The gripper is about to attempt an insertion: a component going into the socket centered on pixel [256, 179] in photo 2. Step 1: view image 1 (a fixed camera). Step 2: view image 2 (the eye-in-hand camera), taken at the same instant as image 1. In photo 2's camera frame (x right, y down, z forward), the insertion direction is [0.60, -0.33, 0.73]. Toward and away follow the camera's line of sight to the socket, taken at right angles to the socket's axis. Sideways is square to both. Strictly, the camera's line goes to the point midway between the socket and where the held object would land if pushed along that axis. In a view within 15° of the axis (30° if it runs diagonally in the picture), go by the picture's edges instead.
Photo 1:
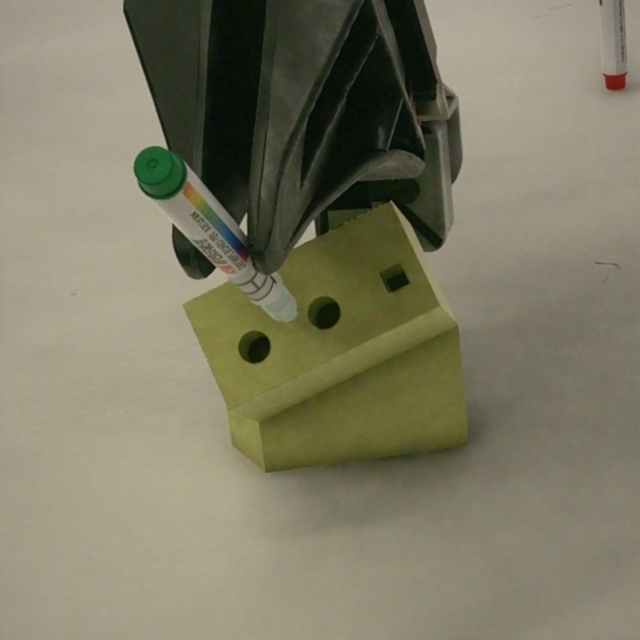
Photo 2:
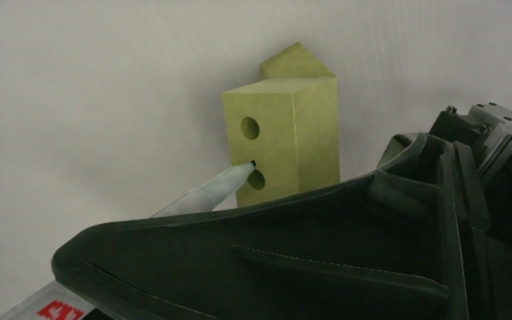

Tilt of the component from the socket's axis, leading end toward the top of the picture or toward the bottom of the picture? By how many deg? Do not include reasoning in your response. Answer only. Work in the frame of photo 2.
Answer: Up, 4°

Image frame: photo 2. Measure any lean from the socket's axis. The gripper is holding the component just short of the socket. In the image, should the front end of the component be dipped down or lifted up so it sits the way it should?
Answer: down

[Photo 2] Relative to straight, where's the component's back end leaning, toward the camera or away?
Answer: It's leaning toward the camera.

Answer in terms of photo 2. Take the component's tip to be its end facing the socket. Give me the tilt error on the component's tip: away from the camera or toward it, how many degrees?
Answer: Away from the camera, 3°

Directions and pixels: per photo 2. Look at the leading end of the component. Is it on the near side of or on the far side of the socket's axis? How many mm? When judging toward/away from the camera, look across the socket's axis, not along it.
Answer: Near side, 6.0 mm
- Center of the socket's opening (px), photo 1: [323, 312]
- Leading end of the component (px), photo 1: [292, 318]
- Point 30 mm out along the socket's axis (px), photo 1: [300, 295]
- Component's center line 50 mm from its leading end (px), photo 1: [248, 270]
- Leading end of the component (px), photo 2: [254, 162]
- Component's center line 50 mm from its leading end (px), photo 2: [162, 229]
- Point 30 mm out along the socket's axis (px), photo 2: [204, 211]
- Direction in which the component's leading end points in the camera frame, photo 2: [0.52, -0.37, 0.77]
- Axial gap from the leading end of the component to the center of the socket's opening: 2.0 mm
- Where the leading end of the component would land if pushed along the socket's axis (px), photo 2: [257, 161]
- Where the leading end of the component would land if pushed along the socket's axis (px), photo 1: [294, 319]

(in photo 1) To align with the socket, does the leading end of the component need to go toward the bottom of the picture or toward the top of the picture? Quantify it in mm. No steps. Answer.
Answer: Up, 1.6 mm

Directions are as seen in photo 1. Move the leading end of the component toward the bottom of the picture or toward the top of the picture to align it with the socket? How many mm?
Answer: Up, 1.6 mm
